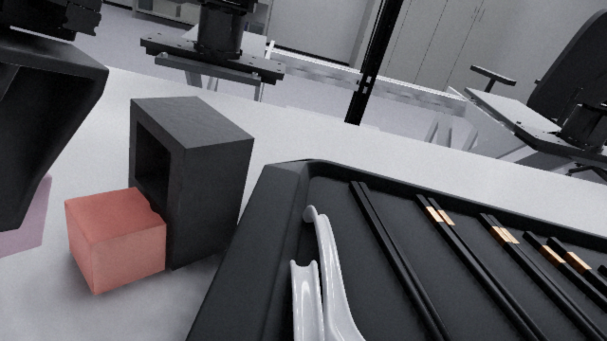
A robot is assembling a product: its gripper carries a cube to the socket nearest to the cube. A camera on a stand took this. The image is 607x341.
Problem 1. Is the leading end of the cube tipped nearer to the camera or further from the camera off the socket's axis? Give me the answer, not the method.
further

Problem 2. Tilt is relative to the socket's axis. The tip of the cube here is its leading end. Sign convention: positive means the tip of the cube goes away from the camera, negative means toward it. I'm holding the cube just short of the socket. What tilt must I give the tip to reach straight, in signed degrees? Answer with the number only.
-16

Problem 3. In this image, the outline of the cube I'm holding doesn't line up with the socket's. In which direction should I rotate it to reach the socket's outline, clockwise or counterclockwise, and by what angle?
Counterclockwise, 2°.

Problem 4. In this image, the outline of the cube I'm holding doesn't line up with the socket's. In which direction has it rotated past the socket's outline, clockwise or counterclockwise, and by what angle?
Clockwise, 2°.

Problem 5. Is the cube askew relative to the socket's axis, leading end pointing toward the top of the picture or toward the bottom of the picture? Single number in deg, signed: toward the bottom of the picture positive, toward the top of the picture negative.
1

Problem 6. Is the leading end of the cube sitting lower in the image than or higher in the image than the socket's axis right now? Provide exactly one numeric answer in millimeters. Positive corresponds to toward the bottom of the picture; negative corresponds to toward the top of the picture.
0.3
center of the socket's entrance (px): [151, 166]
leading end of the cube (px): [24, 189]
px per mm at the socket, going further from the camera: 0.8
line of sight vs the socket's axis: 68 degrees
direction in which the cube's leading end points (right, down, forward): [0.47, -0.15, 0.87]

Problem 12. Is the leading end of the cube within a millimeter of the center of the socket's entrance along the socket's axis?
no
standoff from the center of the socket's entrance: 52.6 mm
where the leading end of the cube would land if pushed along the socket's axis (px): [151, 167]
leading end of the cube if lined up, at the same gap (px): [24, 189]
